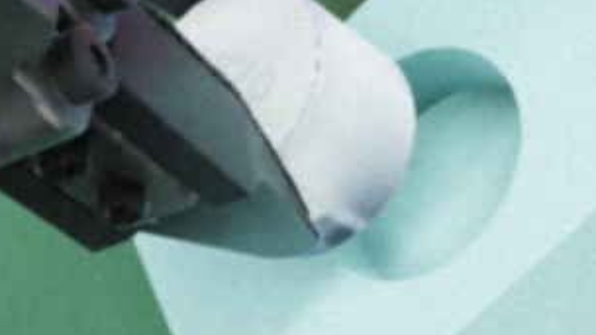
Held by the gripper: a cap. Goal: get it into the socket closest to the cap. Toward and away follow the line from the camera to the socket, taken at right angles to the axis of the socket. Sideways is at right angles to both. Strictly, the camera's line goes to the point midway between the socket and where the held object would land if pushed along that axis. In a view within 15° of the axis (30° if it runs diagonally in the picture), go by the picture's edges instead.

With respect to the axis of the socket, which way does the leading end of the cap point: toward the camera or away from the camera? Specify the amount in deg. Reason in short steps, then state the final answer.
Leading end at (318, 151)
10 mm back along its center line: (275, 121)
If it were straight, that would be at (271, 122)
The difference has a component of 1.9 px toward the camera
At about 4.94 px/mm, that's 1.9 / 4.94 = 0.4 mm
Its back end leans asin(0.4 / 10) = 2° that way, so its leading end points away from the camera
Final answer: 2° away
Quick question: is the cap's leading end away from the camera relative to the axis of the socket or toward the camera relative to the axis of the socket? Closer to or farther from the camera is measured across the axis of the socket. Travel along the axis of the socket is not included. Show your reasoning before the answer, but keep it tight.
Leading end at (318, 151), socket at (412, 161)
Gap along the axis ≈ 6.9 mm
Pushed straight in, it lands at (348, 169)
Its miss has a component of 49.3 px away from the camera
Scale that way ≈ 5.12 px/mm
Offset = 49.3 / 5.12 = 9.6 mm
Final answer: Away
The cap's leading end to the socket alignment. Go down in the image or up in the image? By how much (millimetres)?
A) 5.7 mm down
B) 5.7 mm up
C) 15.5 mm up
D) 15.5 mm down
B
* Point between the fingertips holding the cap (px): (289, 149)
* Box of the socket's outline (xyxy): [313, 47, 520, 281]
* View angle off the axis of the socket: 43°
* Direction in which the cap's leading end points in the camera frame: [0.56, 0.36, 0.75]
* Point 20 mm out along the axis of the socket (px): (321, 102)
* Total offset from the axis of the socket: 11.2 mm
